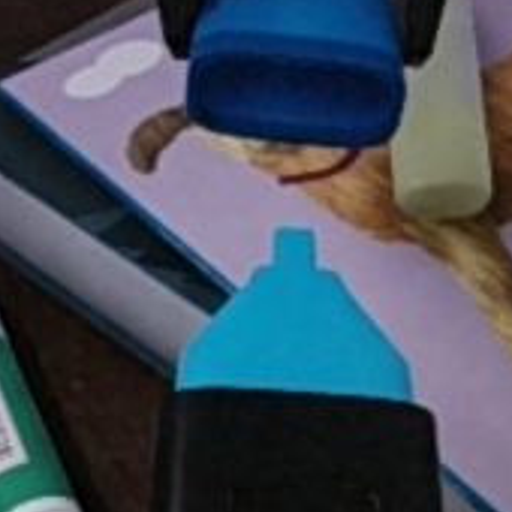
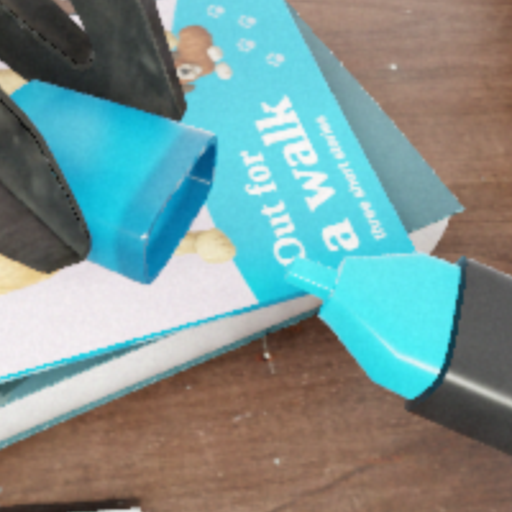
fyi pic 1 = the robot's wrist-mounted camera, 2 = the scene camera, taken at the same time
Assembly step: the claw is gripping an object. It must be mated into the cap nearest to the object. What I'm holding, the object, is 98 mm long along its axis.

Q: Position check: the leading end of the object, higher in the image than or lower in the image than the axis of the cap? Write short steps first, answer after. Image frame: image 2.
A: Leading end at (285, 265), cap at (183, 208)
Gap along the axis ≈ 17.6 mm
Pushed straight in, it lands at (183, 227)
Its miss has a component of 17.1 px down in the image
Scale that way ≈ 6.51 px/mm
Offset = 17.1 / 6.51 = 2.6 mm
=> lower
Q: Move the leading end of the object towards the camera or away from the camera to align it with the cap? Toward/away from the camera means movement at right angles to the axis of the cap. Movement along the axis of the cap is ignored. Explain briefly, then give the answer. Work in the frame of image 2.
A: Image 2: leading end at (285, 265), cap at (183, 208)
Image 1: leading end at (294, 228), cap at (295, 101)
Let g be the gap along the axis, d the offset away from image 2's camera, and s the offset downward in image 2
s ≈ 2.6 mm
In image 2 it looks 17.9 mm out along the axis: 0.96 g + 0.29 d - 0.01 s = 17.9
In image 1 it looks -0.1 mm across the axis (right is positive): 0.58 d - 0.81 s = -0.1
Solving: g = 17.6 mm, d = 3.5 mm
=> towards
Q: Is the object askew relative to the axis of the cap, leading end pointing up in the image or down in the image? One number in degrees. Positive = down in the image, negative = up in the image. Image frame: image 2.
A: -3
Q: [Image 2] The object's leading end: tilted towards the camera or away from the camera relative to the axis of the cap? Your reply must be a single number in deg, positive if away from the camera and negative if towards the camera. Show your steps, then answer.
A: If it were straight, the object would be seen about 86° from end-on
It's seen about 91° from end-on
Its tail end leans 91 - 86 = 5° away from the camera, so its leading end points towards the camera
=> -5
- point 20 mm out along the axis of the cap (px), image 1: (294, 214)
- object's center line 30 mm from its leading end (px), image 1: (294, 471)
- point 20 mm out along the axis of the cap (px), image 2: (305, 254)
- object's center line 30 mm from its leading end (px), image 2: (462, 342)
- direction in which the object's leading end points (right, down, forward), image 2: [-0.91, -0.41, 0.03]
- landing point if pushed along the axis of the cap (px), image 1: (294, 129)
